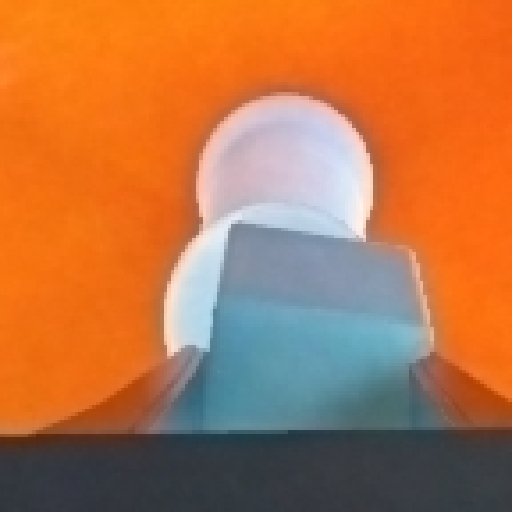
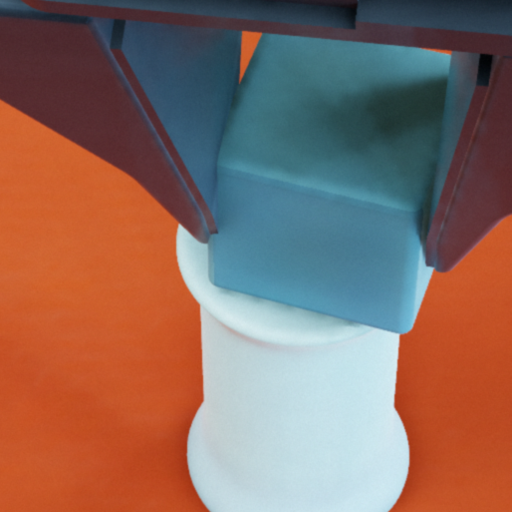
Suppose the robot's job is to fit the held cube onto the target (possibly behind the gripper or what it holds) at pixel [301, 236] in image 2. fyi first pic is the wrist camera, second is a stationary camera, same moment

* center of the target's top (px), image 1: (278, 323)
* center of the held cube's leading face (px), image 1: (309, 325)
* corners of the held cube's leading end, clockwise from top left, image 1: (229, 216), (415, 245), (390, 436), (201, 406)
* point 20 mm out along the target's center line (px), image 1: (274, 410)
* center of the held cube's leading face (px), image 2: (335, 238)
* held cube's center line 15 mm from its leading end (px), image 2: (339, 154)
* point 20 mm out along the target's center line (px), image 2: (305, 126)
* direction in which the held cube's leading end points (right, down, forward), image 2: [0.13, 0.60, 0.79]
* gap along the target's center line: 0.5 mm
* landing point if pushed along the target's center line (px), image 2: (335, 241)
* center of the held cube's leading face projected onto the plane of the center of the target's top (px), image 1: (309, 323)

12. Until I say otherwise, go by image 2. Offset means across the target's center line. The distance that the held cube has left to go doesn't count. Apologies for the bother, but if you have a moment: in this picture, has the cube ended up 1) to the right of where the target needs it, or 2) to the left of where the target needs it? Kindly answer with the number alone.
1

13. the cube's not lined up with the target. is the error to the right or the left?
to the right

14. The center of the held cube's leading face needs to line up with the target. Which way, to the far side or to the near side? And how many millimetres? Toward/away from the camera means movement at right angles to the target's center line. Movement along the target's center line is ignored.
0.5 mm to the far side

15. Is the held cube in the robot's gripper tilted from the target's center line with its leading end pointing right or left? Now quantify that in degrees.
0 deg

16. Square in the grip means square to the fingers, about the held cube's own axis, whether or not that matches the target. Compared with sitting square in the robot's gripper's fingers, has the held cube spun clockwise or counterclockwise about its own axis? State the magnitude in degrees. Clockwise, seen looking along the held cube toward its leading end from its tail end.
9 deg clockwise

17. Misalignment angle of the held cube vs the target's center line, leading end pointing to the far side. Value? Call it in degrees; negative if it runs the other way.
-1
